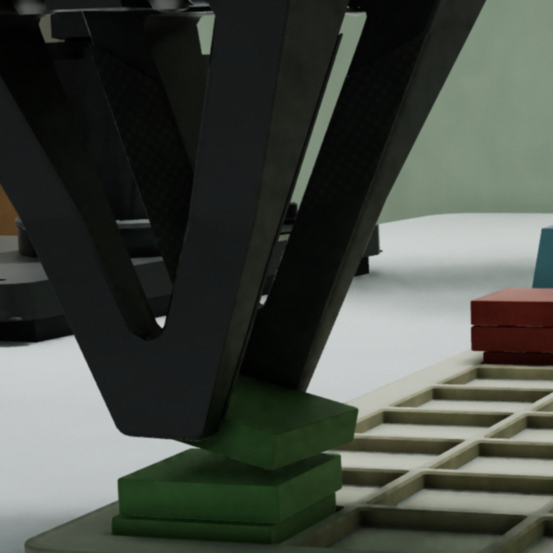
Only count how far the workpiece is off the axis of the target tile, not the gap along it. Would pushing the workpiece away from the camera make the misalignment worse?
Yes
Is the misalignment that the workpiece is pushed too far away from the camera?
Yes
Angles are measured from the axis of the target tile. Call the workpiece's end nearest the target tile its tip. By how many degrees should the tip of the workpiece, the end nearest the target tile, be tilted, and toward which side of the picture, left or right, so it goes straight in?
10.9° to the right
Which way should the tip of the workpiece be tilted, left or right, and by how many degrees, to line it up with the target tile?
Right, 10.9 degrees
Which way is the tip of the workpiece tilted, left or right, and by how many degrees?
Left, 10.9 degrees
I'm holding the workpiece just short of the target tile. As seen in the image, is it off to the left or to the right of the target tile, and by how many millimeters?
To the right, 1.5 mm
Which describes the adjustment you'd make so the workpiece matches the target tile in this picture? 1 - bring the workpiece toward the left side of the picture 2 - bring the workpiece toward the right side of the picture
1
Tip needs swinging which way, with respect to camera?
Toward the camera.
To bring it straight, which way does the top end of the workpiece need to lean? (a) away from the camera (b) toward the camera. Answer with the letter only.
a
